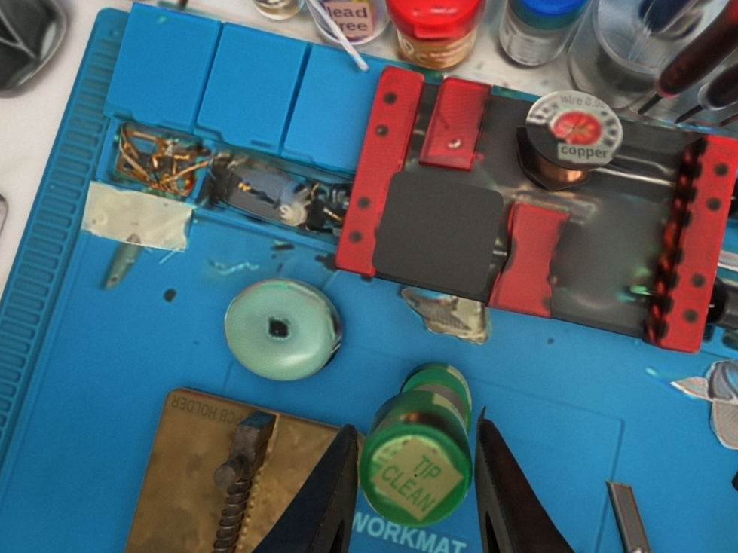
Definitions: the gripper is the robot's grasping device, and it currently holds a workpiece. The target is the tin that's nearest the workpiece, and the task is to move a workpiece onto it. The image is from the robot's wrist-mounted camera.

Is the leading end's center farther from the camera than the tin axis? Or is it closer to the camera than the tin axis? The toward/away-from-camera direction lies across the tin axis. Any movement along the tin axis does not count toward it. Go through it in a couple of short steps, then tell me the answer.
Leading end at (417, 438), tin at (433, 418)
Gap along the axis ≈ 13.4 mm
Pushed straight on, it lands at (420, 420)
Its miss has a component of 3.3 px farther from the camera
Scale that way ≈ 3.01 px/mm
Offset = 3.3 / 3.01 = 1.1 mm
Answer: Farther
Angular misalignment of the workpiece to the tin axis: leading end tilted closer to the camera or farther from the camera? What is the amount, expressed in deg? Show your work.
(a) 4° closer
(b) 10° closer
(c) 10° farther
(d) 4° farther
Leading end at (417, 438)
10 mm back along its center line: (416, 458)
If it were straight, that would be at (414, 455)
The difference has a component of 2.7 px farther from the camera
At about 3.78 px/mm, that's 2.7 / 3.78 = 0.7 mm
Its tail end leans asin(0.7 / 10) = 4° that way, so its leading end points closer to the camera
Answer: a
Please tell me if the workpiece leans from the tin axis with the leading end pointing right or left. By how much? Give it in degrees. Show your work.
Leading end at (417, 438)
10 mm back along its center line: (416, 458)
If it were straight, that would be at (414, 455)
The difference has a component of 2.1 px right
At about 3.65 px/mm, that's 2.1 / 3.65 = 0.6 mm
Its tail end leans asin(0.6 / 10) = 3° that way, so its leading end points left
Answer: 3° left
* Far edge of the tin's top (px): (428, 458)
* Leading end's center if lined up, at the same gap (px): (431, 437)
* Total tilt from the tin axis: 5°
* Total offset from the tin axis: 4.3 mm
